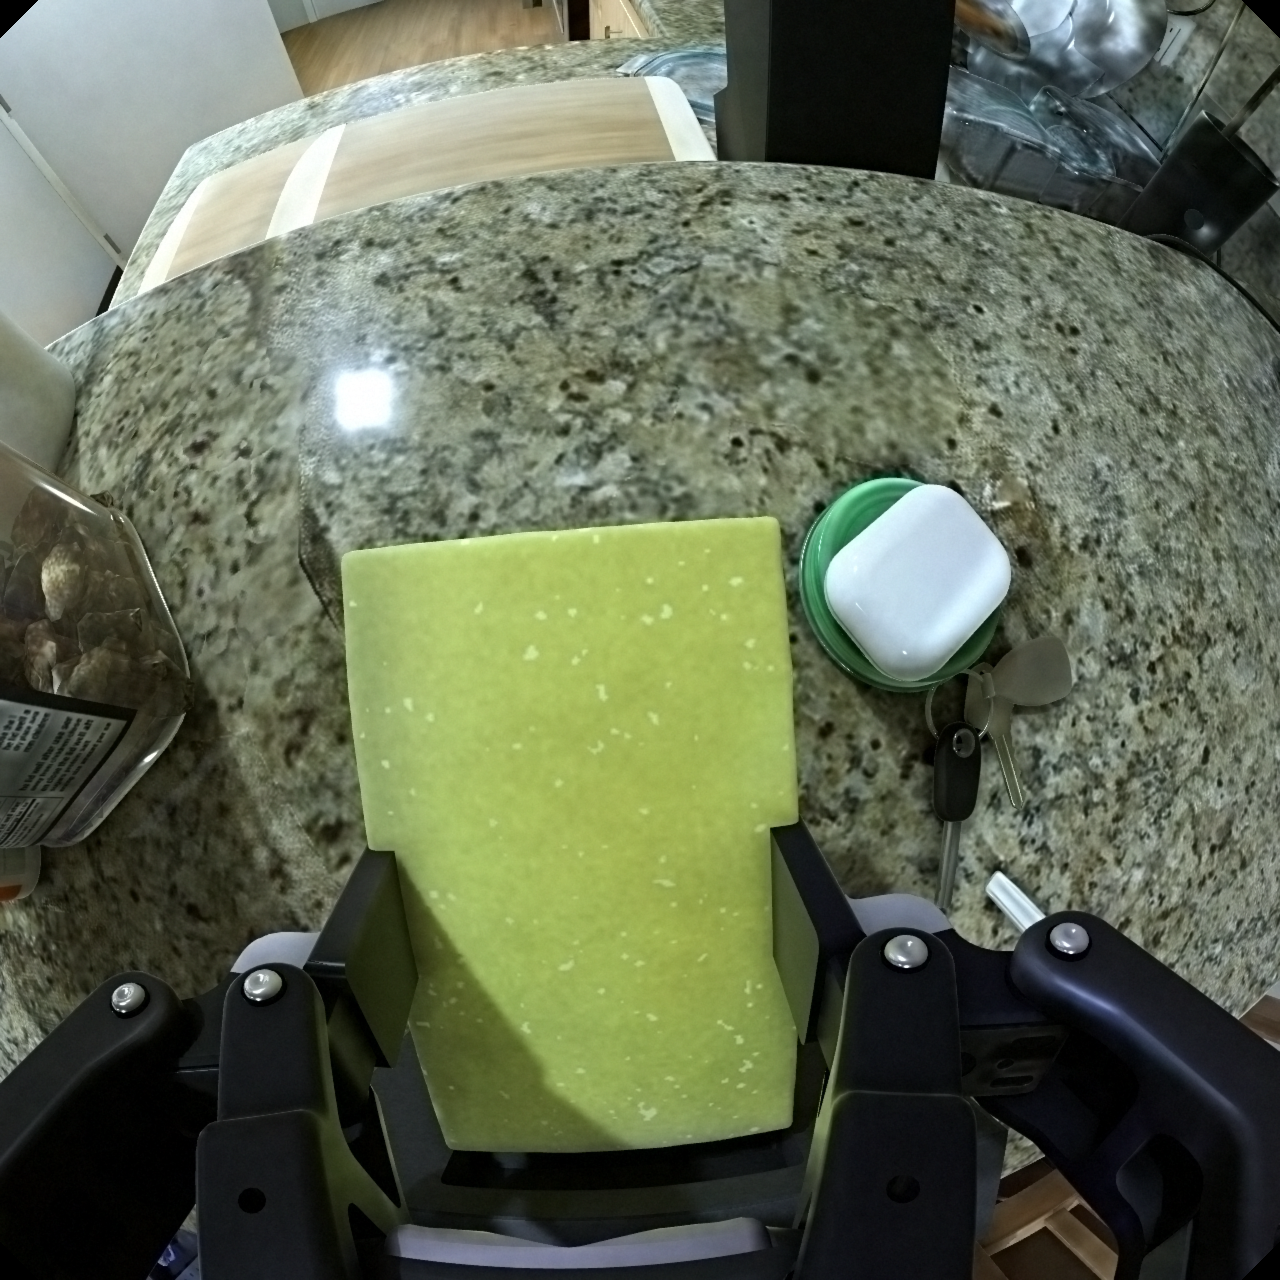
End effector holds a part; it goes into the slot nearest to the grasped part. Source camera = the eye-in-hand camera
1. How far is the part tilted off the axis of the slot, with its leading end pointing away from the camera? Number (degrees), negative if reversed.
11.2
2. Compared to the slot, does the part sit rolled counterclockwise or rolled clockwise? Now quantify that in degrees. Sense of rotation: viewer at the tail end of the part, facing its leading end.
Counterclockwise, 0.9°
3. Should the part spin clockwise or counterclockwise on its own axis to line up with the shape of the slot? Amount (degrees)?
Clockwise, 0.9°
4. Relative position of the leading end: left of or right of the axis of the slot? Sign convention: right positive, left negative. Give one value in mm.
0
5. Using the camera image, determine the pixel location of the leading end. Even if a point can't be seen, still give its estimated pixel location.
(618,1120)
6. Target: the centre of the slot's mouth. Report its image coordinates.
(620,1154)
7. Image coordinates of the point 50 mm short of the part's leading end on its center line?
(591,918)
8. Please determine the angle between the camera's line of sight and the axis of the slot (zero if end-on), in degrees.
53.2°
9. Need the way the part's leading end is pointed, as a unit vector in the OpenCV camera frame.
[0.08, 1.00, 0.00]
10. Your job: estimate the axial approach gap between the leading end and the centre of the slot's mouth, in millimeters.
9 mm
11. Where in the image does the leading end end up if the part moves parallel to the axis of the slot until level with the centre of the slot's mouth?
(622,1153)
